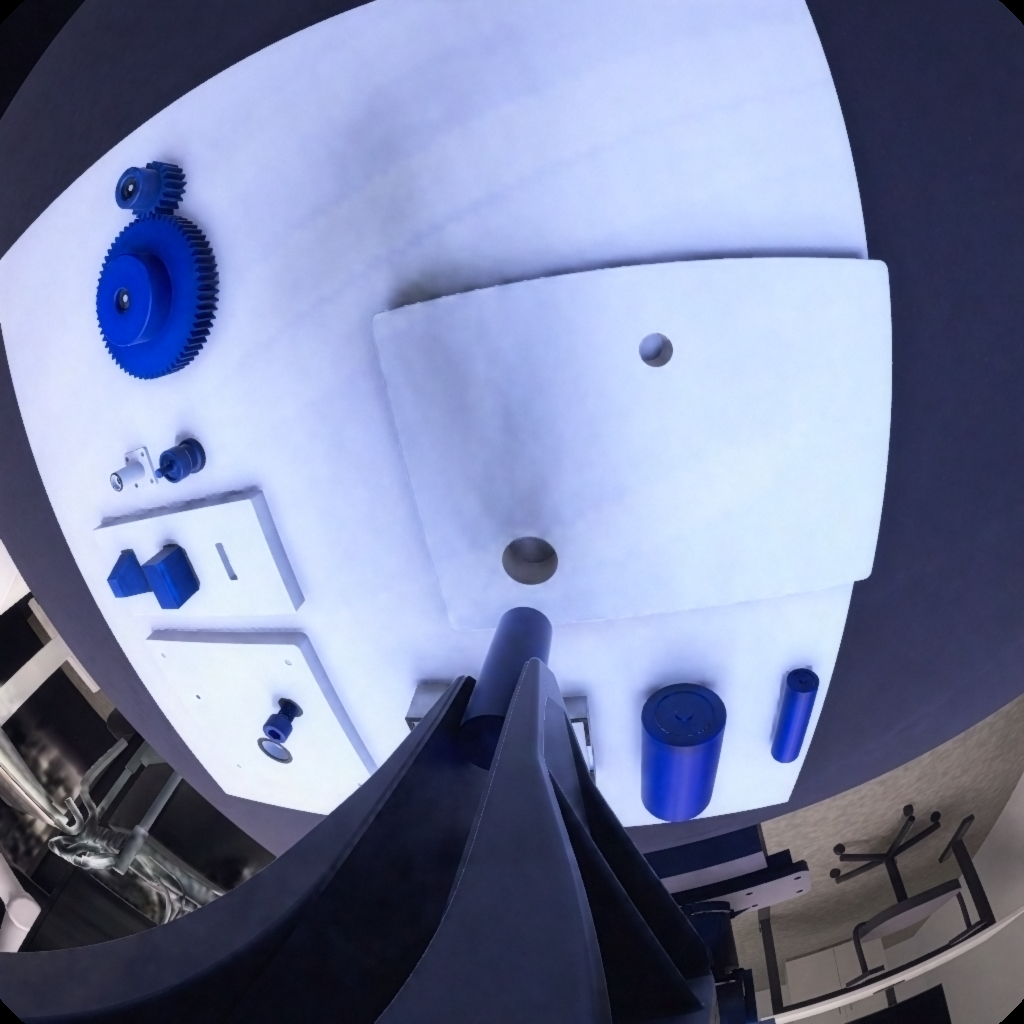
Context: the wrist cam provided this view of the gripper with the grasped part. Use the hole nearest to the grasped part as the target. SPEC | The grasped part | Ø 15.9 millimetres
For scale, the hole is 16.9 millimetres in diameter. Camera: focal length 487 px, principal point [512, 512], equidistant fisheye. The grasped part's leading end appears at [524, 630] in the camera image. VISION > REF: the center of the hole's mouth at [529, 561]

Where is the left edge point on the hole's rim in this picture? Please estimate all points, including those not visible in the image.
[502, 557]
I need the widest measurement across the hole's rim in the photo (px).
56 px
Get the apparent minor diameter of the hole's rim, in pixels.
47 px
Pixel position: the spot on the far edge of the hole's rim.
[526, 584]
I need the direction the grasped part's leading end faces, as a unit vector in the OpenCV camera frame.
[0.14, -0.25, 0.96]
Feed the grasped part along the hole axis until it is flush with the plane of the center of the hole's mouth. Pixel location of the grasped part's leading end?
[530, 592]
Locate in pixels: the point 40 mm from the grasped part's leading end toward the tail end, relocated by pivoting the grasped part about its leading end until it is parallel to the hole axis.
[509, 739]
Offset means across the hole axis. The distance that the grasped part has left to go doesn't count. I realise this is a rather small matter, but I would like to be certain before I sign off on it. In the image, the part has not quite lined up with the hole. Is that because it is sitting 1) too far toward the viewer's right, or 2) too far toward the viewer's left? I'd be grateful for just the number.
1
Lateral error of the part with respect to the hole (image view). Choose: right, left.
Right
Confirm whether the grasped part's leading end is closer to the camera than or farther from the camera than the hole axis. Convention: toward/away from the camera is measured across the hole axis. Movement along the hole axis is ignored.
Farther
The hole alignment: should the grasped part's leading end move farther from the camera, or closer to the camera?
Closer
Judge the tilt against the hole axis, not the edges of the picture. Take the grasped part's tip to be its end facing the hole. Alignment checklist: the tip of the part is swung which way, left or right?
right
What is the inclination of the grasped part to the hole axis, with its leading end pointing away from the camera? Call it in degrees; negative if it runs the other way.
9
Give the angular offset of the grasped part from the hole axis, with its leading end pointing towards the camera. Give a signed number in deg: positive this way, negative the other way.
-9
